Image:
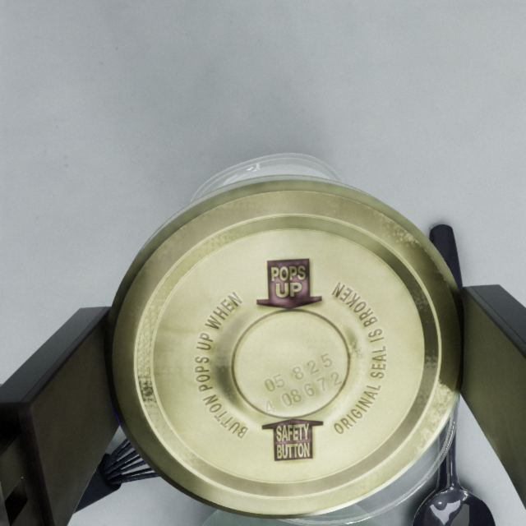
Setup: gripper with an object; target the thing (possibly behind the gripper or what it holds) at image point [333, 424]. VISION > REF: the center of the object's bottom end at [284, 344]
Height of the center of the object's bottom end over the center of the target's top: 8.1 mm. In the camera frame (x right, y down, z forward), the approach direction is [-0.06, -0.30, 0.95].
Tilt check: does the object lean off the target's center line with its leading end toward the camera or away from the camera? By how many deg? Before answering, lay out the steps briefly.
If it were straight, the object would be seen about 27° from end-on
It's seen about 24° from end-on
Its rear end leans 27 - 24 = 3° toward the camera, so its leading end points away from the camera
Final answer: 3° away
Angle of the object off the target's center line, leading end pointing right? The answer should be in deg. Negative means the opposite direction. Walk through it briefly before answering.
Leading end at [284, 344]
10 mm back along its center line: [290, 366]
If it were straight, that would be at [290, 369]
The difference has a component of 0.7 px right
At about 5.58 px/mm, that's 0.7 / 5.58 = 0.1 mm
Its rear end leans asin(0.1 / 10) = 1° that way, so its leading end points left
Final answer: -1
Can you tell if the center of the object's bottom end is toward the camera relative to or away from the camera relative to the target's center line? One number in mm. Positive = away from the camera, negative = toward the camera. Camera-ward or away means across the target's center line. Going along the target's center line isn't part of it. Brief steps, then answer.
Leading end at [284, 344], target at [333, 424]
Gap along the axis ≈ 8.1 mm
Pushed straight on, it lands at [280, 327]
Its miss has a component of 107.0 px toward the camera
Scale that way ≈ 4.06 px/mm
Offset = 107.0 / 4.06 = 26.4 mm
Final answer: -26.4
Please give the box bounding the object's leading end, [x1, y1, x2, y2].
[112, 174, 449, 491]
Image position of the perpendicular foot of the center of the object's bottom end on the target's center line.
[340, 446]
